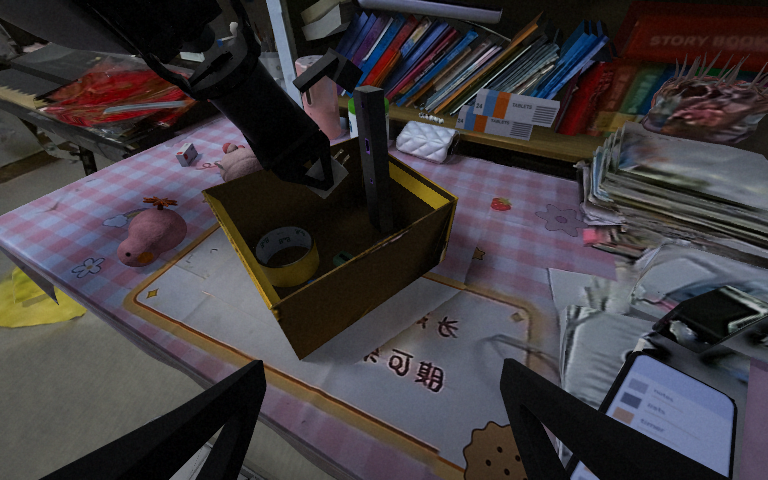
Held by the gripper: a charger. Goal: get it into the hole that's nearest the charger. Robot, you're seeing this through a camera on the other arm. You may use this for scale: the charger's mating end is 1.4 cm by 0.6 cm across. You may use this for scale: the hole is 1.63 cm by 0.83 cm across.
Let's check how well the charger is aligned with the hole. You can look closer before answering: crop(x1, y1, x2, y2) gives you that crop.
crop(290, 100, 390, 200)
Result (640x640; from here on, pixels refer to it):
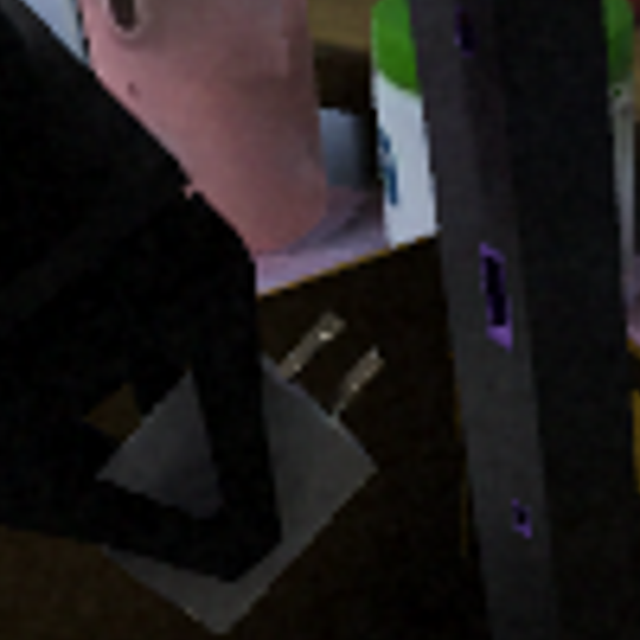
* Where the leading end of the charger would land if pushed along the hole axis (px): [486, 300]
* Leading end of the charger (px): [358, 337]
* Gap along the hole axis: 29.4 mm
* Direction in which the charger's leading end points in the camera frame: [0.69, -0.70, -0.16]
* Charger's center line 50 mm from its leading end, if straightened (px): [121, 405]
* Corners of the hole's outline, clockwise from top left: [482, 251], [501, 262], [509, 341], [491, 329]

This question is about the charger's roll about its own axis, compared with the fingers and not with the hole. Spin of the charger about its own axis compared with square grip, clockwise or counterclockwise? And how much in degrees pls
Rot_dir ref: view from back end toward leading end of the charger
Can't tell exactly from this view: probably between 7° clockwise and 34° counterclockwise. I'd look again from closer, or from another side.

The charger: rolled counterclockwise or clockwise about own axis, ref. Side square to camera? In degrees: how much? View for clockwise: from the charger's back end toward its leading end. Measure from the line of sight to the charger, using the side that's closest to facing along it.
Hard to tell from this view: probably between 56° clockwise and 15° clockwise. A closer look or another angle would help.

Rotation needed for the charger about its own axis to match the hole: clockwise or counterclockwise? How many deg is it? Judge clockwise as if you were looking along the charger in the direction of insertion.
Hard to tell from this view: probably between 24° clockwise and 17° counterclockwise. A closer look or another angle would help.

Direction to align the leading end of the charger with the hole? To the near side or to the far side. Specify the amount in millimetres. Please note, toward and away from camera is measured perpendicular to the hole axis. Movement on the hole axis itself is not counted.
Unclear from this view: probably between 17.0 mm to the near side and 3.0 mm to the near side. I'd look again from closer, or from another side.

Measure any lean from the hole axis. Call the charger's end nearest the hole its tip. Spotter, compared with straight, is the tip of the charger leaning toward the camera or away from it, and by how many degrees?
Toward the camera, 22°

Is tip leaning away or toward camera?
toward

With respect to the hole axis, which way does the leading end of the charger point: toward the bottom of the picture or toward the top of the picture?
Up

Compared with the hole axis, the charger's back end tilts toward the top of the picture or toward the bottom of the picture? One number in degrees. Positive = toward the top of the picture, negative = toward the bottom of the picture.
-30
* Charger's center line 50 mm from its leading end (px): [194, 519]
